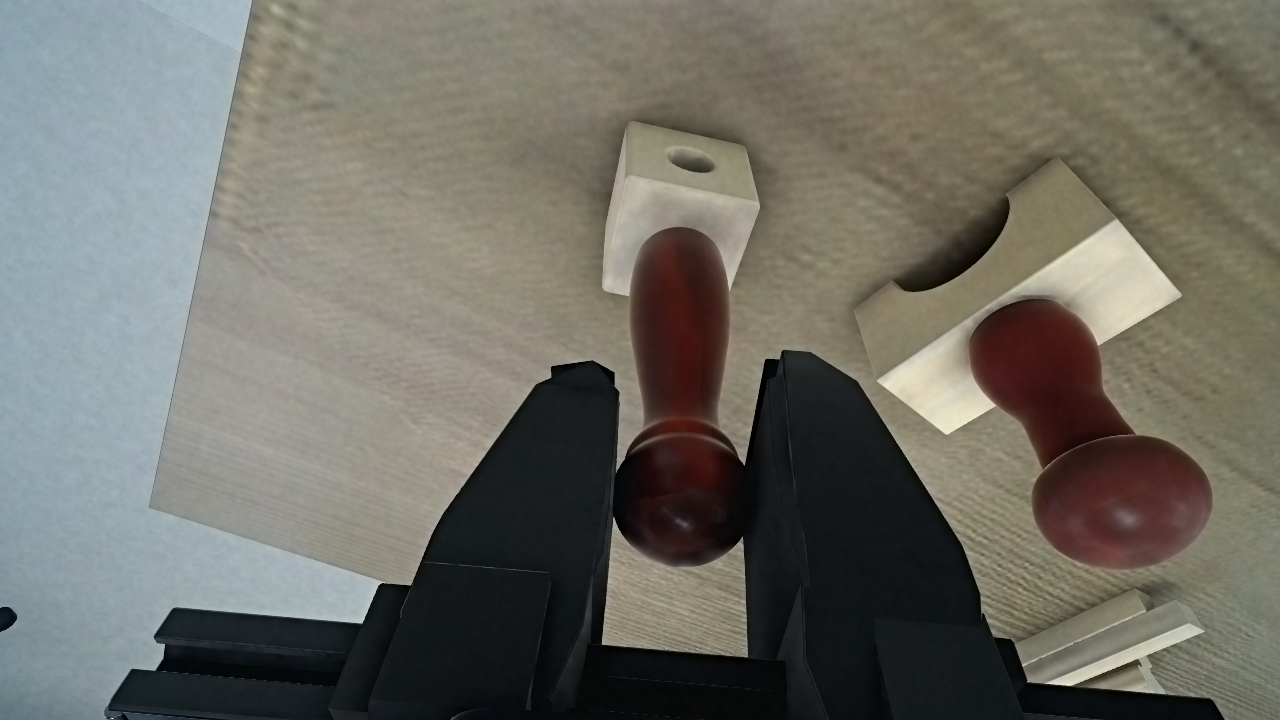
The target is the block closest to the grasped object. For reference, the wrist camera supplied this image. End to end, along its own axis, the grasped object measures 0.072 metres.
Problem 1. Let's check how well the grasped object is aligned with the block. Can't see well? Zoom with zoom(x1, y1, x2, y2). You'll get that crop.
zoom(330, 80, 920, 670)
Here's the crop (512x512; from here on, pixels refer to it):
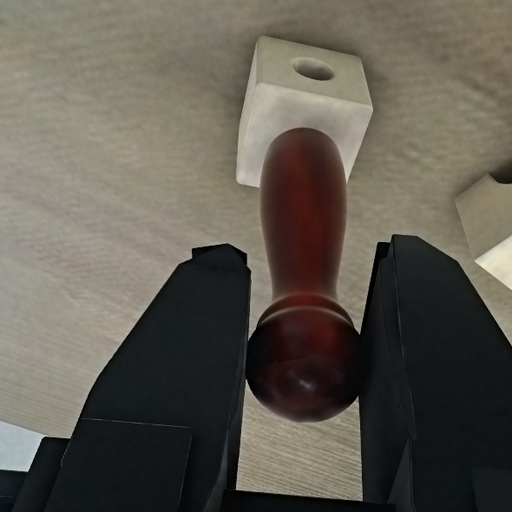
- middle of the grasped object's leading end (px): (302, 160)
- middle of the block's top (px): (301, 149)
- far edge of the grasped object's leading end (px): (303, 192)
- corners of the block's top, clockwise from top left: (256, 84), (375, 109), (339, 205), (234, 185)
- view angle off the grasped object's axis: 29 degrees
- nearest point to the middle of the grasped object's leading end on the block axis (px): (301, 167)
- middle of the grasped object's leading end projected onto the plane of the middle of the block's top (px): (302, 141)
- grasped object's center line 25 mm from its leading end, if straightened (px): (303, 227)

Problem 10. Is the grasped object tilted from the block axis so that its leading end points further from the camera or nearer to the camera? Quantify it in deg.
4 degrees further

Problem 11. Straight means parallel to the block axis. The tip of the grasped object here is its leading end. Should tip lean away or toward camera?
toward

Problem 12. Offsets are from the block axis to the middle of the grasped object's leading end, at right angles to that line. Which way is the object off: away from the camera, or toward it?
toward
